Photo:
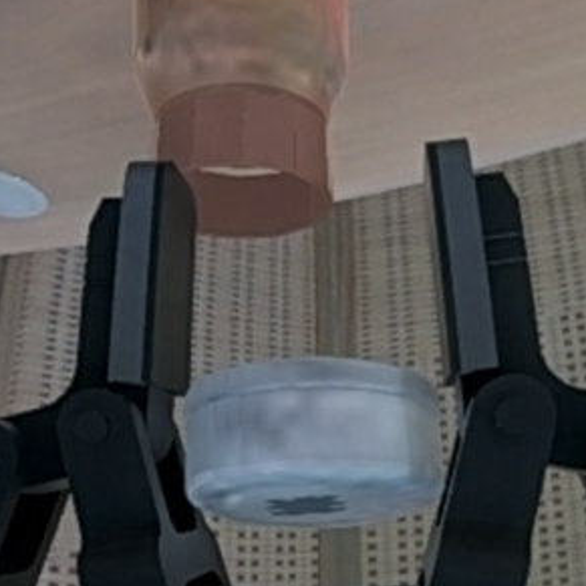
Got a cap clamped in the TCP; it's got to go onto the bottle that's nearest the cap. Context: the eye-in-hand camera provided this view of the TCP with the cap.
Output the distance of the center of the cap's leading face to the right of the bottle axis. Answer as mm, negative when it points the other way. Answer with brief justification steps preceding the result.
Leading end at [311, 406], bottle at [239, 205]
Gap along the axis ≈ 38.1 mm
Pushed straight on, it lands at [309, 200]
Its miss has a component of 69.3 px to the right
Scale that way ≈ 5.47 px/mm
Offset = 69.3 / 5.47 = 12.7 mm
Answer: +12.7

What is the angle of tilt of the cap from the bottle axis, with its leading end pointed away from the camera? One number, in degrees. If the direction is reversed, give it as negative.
+11
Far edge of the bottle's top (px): [242, 240]
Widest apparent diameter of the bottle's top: 188 px
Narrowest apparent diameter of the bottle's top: 76 px
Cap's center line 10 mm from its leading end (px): [312, 462]
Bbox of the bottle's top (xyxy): [145, 163, 334, 240]
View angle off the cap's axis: 69 deg
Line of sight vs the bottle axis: 66 deg
